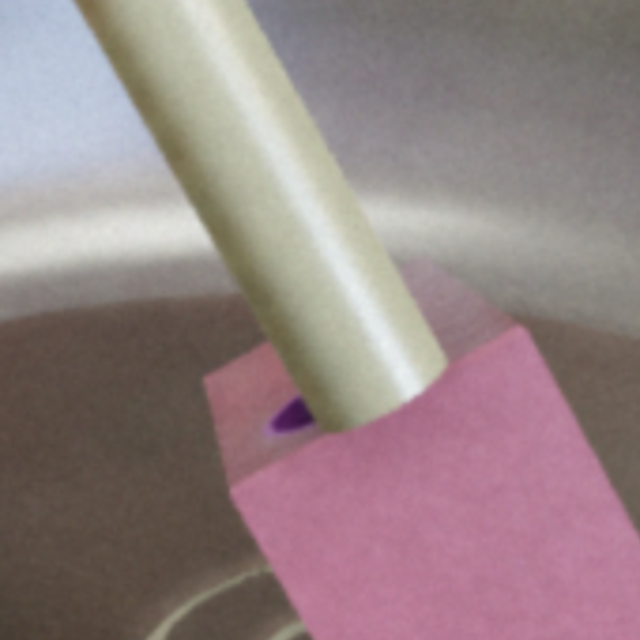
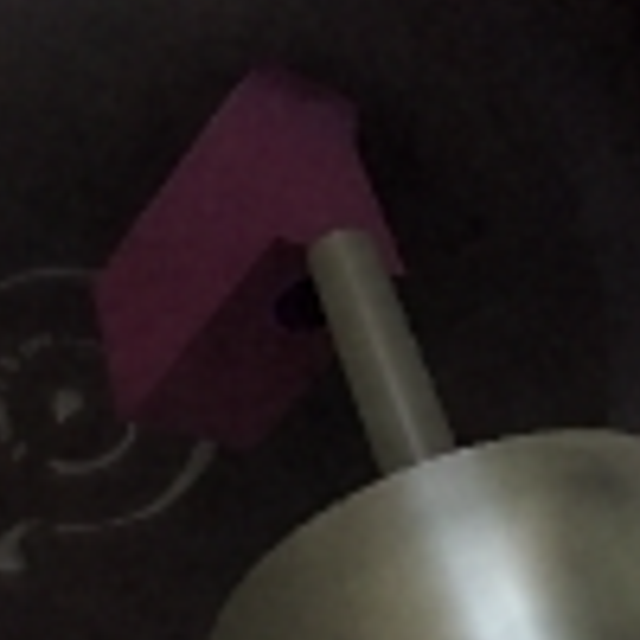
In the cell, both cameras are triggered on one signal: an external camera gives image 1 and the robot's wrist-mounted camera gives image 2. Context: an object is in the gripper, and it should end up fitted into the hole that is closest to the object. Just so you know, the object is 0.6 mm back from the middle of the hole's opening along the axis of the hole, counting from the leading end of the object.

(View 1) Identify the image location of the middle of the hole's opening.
(340, 389)
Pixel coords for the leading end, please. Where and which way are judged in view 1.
(383, 394)
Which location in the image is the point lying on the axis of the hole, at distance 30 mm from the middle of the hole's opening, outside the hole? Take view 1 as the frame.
(143, 37)
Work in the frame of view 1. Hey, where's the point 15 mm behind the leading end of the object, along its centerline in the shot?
(277, 207)
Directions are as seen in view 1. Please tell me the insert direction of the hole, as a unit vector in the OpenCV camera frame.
[0.48, 0.87, 0.13]
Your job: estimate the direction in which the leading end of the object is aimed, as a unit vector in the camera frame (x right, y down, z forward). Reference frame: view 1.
[0.49, 0.86, 0.12]
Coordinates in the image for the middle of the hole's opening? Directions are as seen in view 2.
(312, 304)
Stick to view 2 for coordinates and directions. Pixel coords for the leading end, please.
(342, 254)
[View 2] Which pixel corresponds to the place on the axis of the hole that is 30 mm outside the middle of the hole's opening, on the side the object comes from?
(367, 467)
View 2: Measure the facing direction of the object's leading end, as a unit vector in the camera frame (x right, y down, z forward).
[-0.34, -0.70, 0.63]
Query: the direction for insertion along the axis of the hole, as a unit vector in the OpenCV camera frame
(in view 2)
[-0.33, -0.70, 0.63]
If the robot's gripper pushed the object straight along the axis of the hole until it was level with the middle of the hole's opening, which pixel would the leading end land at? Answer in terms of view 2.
(341, 251)
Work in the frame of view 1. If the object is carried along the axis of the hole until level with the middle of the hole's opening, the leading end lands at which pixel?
(388, 402)
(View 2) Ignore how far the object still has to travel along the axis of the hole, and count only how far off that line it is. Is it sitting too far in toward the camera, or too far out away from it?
Too far in toward the camera
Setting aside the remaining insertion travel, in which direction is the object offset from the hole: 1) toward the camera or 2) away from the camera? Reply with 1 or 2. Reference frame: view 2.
1
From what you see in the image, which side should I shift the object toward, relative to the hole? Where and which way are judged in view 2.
The left
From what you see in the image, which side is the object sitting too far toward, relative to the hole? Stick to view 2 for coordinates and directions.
The right
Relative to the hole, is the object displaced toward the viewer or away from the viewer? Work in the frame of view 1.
Toward the viewer
